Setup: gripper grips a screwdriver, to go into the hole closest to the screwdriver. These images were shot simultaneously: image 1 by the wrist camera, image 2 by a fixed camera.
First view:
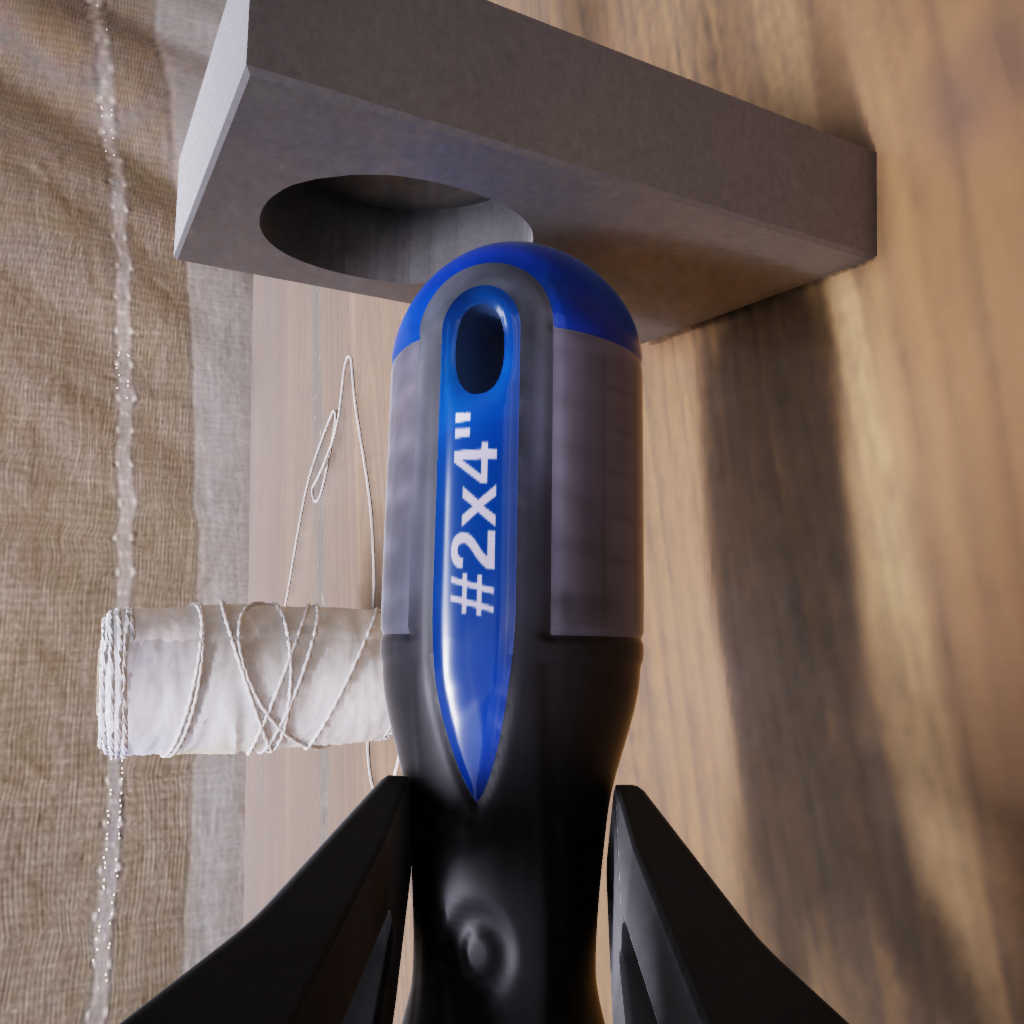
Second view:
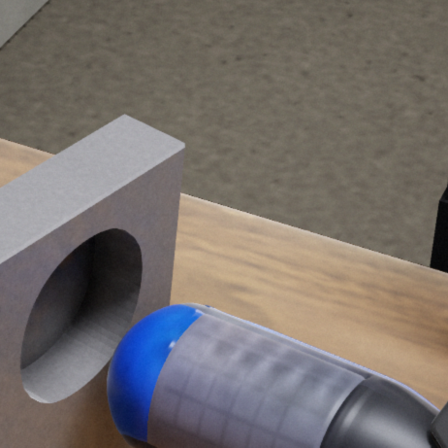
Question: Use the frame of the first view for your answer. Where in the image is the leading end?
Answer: (517, 260)
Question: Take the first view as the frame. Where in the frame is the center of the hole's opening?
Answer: (397, 237)
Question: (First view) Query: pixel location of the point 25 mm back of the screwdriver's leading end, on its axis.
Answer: (514, 433)
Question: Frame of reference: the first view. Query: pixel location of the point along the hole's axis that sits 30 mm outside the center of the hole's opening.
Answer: (389, 446)
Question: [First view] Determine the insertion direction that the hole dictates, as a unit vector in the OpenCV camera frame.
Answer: [0.03, -1.00, 0.07]
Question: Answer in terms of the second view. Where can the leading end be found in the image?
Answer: (123, 358)
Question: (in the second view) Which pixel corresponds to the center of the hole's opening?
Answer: (82, 316)
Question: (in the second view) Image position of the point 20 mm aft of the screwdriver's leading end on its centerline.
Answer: (206, 393)
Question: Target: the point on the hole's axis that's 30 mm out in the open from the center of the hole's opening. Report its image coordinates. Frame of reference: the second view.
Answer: (202, 382)
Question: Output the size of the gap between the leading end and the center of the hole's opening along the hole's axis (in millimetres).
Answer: 3.6
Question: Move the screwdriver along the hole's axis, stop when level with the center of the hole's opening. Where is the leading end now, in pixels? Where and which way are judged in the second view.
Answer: (109, 351)
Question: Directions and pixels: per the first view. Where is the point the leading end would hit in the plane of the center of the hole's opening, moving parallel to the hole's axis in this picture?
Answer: (518, 236)
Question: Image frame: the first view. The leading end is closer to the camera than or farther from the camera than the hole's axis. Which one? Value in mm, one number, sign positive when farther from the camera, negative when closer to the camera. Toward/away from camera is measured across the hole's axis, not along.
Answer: -3.1
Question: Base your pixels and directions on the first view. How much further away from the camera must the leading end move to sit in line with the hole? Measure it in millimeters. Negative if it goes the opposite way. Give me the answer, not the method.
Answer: 3.1
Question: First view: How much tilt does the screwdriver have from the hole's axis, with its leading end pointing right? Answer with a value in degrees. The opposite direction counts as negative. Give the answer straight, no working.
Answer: 0
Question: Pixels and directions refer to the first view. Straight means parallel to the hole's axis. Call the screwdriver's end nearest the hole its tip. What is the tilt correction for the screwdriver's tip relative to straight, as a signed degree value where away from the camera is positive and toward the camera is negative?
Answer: -6°
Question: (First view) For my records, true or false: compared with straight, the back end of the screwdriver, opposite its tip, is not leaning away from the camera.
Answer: True
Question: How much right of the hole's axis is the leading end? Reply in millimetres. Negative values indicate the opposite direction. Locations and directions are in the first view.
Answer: 17.1
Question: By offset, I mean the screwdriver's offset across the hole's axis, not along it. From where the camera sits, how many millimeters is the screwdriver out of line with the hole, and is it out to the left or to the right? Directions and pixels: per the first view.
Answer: 17.1 mm, to the right
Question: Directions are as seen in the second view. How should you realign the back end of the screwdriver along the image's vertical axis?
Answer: Tilt it down
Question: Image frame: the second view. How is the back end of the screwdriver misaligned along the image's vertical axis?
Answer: Tilted up
